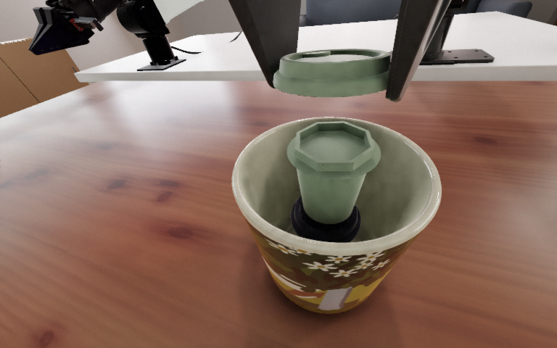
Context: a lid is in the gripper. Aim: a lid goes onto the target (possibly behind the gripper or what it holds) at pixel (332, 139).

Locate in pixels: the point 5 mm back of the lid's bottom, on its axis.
(331, 63)
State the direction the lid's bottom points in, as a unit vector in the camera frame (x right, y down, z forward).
[0.06, 0.81, 0.58]
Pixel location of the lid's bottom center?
(330, 81)
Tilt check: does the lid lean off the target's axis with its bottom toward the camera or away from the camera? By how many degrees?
toward, 6.0 deg
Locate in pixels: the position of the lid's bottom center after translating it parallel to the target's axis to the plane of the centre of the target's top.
(326, 139)
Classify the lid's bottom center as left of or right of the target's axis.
left
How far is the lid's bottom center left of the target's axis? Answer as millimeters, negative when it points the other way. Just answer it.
2
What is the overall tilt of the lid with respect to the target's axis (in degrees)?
6.1 deg
